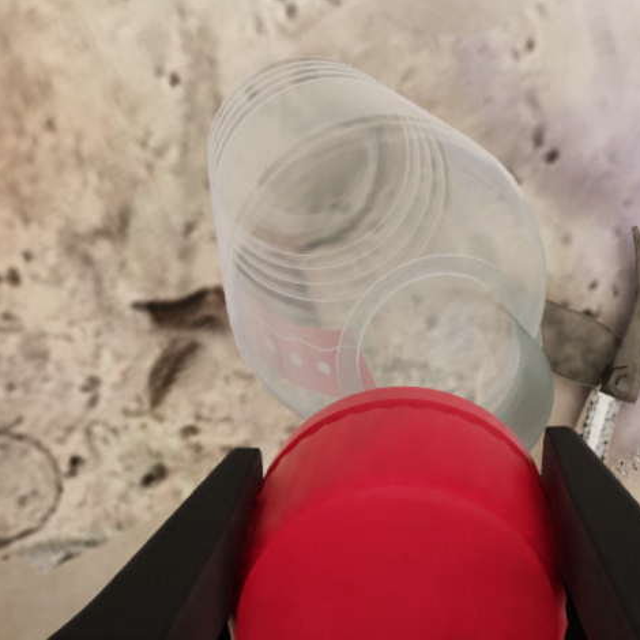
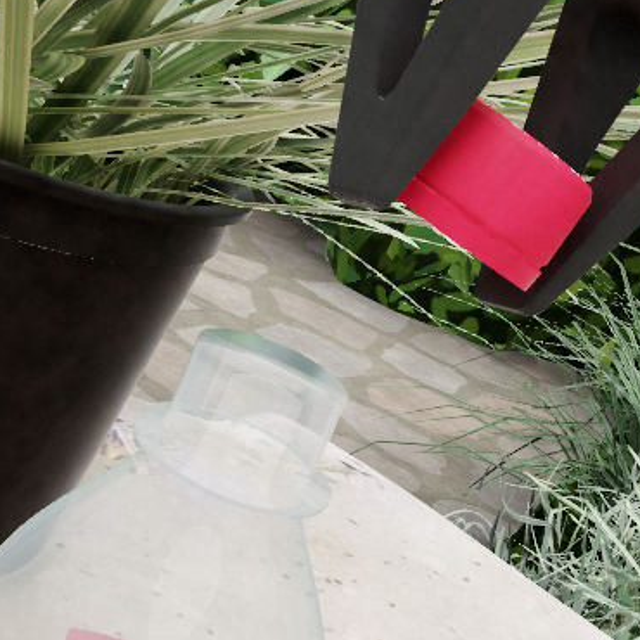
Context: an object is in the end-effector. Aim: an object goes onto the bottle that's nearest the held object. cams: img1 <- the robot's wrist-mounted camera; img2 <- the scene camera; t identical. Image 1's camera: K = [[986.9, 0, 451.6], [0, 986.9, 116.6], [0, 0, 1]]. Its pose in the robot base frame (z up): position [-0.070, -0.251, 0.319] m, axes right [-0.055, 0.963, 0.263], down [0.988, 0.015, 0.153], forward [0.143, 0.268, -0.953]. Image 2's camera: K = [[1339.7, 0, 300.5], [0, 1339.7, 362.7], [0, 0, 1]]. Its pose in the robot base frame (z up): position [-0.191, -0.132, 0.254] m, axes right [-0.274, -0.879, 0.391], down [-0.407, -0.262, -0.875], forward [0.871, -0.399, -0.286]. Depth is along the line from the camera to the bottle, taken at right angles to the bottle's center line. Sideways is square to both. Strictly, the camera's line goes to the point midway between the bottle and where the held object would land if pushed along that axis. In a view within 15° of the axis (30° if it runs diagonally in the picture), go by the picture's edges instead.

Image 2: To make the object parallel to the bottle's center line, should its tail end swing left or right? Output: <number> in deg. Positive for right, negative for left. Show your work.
Leading end at x=441, y=229
10 mm back along its center line: x=480, y=175
If it were straight, that would be at x=469, y=168
The difference has a component of 13.7 px right
At about 6.66 px/mm, that's 13.7 / 6.66 = 2.1 mm
Its tail end leans asin(2.1 / 10) = 12° that way, so its leading end points left
Final answer: -12
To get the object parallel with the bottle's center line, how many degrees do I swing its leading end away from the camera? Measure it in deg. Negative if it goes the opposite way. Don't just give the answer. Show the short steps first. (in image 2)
If it were straight, the object would be seen about 81° from end-on
It's seen about 89° from end-on
Its tail end leans 89 - 81 = 8° away from the camera, so its leading end points toward the camera
Final answer: +8
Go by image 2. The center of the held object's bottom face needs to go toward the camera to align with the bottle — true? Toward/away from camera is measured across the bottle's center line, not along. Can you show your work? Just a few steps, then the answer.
Image 2: leading end at x=441, y=229, bottle at x=273, y=366
Image 1: leading end at x=403, y=522, bottle at x=471, y=402
Let g be the gap along the axis, d the offset away from image 2's camera, and s the offset to the right in image 2
s ≈ 14.6 mm
In image 2 it looks 29.3 mm out along the axis: 0.96 g + 0.3 d - 0.01 s = 29.3
In image 1 it looks -13.3 mm across the axis (right is positive): -0.87 d - 0.5 s = -13.3
Solving: g = 28.5 mm, d = 6.9 mm
Final answer: Yes
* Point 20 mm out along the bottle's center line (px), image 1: x=517, y=472
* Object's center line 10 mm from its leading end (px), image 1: x=400, y=581
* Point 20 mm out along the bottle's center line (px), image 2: x=325, y=248
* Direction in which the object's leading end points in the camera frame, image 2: [-0.58, 0.80, 0.16]
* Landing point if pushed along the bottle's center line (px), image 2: x=364, y=393
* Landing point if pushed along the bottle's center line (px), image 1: x=357, y=408
